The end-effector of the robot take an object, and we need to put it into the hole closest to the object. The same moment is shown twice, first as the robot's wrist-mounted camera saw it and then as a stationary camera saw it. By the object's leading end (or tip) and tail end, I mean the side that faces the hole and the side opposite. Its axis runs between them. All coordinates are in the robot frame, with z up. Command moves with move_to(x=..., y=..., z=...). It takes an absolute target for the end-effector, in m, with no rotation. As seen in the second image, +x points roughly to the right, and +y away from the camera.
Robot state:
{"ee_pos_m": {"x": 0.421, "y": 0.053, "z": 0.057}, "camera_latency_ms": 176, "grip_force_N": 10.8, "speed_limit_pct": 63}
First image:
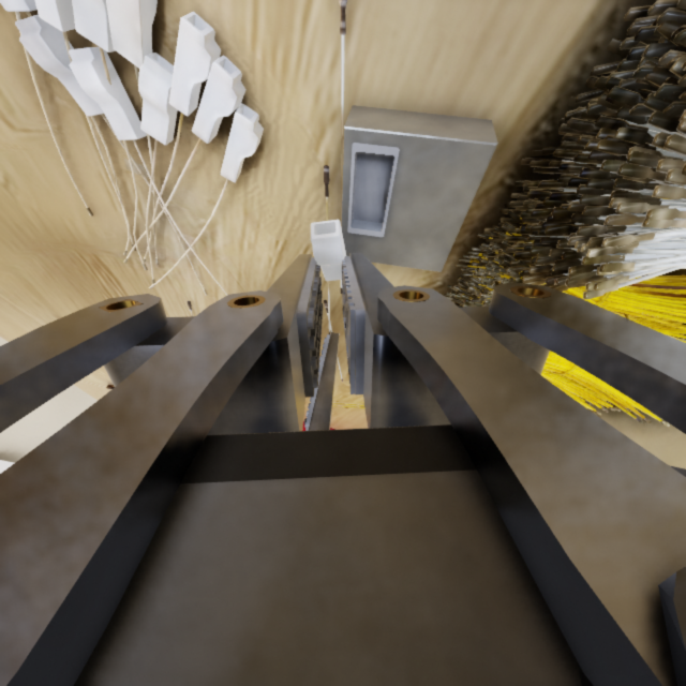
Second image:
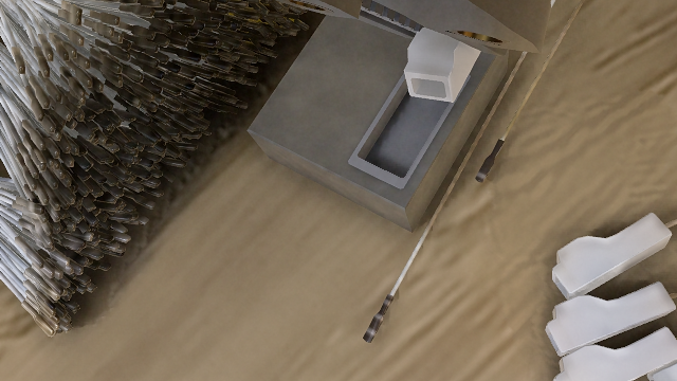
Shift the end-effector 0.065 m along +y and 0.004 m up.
move_to(x=0.421, y=0.118, z=0.061)
